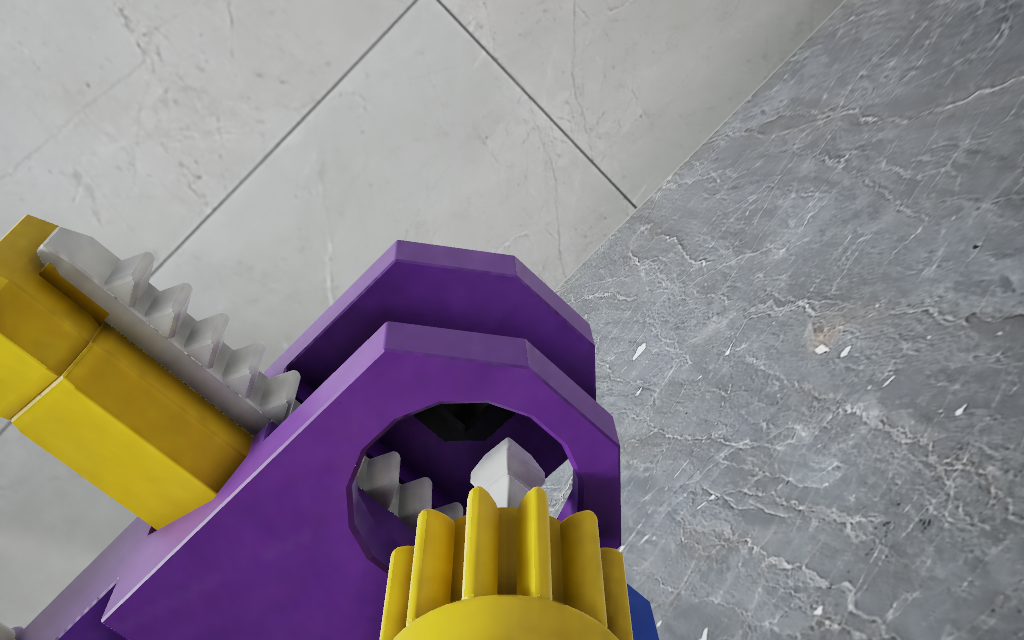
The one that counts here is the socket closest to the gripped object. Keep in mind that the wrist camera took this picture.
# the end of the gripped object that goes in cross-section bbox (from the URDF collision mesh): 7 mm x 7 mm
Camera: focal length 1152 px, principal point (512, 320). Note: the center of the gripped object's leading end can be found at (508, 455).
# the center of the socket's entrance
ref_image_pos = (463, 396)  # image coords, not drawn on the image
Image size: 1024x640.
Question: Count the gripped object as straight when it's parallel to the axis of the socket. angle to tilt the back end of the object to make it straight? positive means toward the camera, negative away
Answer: +5°
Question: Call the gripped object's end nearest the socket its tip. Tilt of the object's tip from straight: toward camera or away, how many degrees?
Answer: Toward, 5°
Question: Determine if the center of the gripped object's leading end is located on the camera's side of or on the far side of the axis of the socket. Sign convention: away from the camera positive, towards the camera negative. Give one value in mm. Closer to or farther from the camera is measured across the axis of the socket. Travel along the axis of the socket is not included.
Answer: -1.7
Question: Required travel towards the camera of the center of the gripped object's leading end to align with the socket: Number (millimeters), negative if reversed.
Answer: -1.7
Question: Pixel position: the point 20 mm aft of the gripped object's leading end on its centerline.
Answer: (507, 560)
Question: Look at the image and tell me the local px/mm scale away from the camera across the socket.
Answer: 6.0
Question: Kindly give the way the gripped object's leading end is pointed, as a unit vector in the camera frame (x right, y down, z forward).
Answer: [0.00, -0.51, 0.86]
